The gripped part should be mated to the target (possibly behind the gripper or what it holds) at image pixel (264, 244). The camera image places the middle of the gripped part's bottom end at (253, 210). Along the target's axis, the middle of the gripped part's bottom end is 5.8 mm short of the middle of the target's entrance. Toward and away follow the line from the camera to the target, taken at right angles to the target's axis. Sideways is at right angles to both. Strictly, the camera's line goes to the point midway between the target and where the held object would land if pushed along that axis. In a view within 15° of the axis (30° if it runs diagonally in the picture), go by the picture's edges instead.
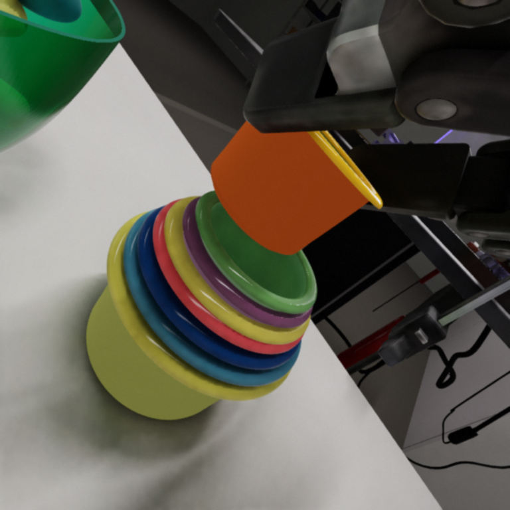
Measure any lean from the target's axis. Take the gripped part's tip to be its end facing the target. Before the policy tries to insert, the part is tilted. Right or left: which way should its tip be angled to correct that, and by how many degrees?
Right, 3.9 degrees
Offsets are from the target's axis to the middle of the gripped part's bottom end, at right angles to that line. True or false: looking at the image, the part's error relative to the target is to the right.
False
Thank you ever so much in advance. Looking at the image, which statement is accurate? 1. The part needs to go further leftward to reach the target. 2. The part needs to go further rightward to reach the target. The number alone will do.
2
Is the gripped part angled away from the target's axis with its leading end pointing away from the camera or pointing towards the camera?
towards
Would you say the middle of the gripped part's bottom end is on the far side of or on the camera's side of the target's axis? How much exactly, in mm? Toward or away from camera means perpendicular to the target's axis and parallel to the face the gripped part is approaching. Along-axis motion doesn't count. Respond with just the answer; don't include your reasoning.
far side, 1.1 mm
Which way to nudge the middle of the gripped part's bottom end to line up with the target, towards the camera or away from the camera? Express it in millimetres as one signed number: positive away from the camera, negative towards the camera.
-1.1
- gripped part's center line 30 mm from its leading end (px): (320, 148)
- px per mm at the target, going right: 2.8
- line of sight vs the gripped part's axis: 69.6 degrees
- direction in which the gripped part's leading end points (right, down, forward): [-0.69, 0.58, 0.43]
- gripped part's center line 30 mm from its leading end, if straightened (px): (315, 143)
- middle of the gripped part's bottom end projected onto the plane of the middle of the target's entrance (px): (243, 221)
